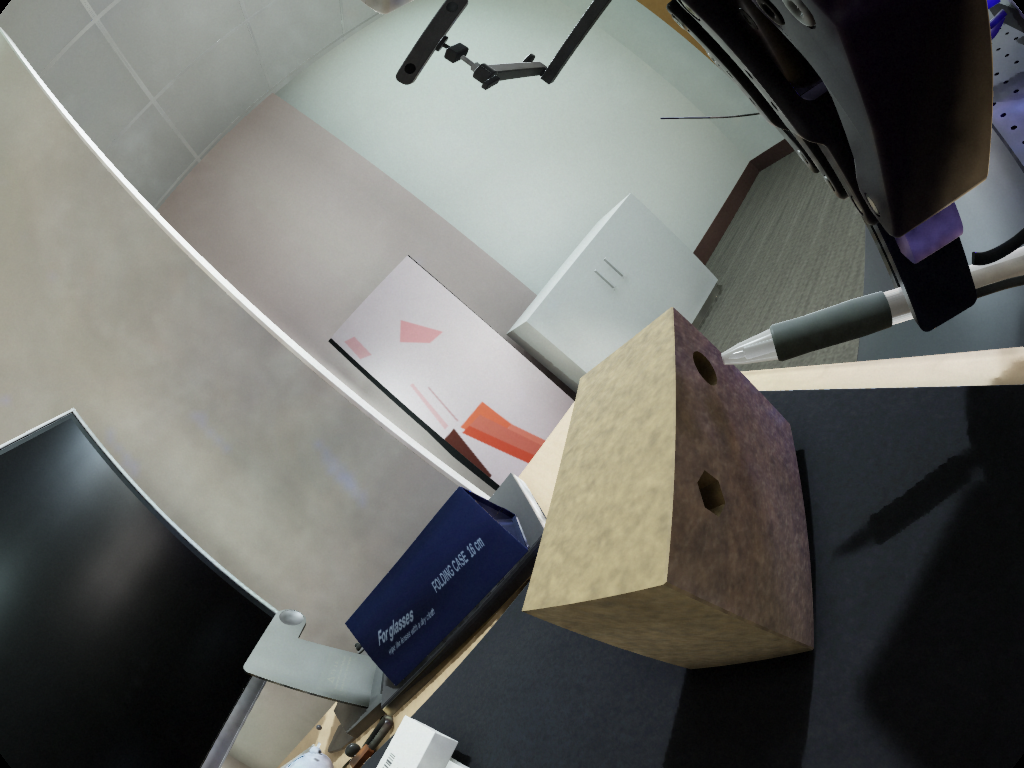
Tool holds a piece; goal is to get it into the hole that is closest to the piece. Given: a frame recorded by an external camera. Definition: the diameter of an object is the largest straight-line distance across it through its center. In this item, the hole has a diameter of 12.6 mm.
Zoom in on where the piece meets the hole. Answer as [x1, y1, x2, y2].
[660, 250, 870, 460]
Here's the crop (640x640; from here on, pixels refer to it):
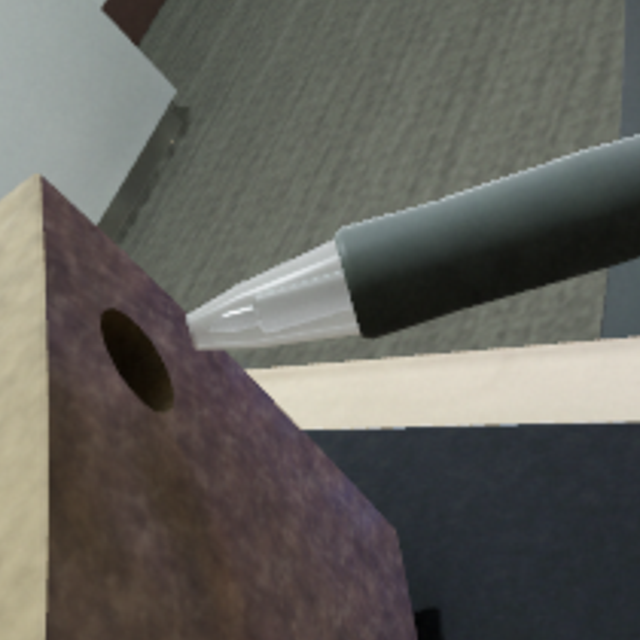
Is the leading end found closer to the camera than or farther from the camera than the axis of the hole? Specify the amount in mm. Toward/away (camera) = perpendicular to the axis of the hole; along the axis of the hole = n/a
1.5 mm closer
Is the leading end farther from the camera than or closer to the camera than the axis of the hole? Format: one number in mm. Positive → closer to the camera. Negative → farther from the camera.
1.5
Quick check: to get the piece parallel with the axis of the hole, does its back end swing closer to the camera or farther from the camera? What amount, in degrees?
11° closer
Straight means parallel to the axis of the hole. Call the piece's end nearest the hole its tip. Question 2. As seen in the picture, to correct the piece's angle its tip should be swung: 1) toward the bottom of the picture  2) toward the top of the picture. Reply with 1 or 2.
1
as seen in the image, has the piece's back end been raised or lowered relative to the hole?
it's been lowered.
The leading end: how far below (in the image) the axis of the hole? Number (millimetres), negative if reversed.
0.7
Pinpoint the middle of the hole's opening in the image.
(138, 360)
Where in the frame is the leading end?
(192, 332)
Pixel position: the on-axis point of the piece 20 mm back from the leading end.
(375, 278)
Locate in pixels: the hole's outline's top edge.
(106, 309)
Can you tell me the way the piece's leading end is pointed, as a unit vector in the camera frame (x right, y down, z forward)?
[-0.77, 0.25, 0.58]
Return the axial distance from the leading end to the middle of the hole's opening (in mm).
7.4
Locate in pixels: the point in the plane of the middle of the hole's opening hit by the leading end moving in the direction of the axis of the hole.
(137, 368)
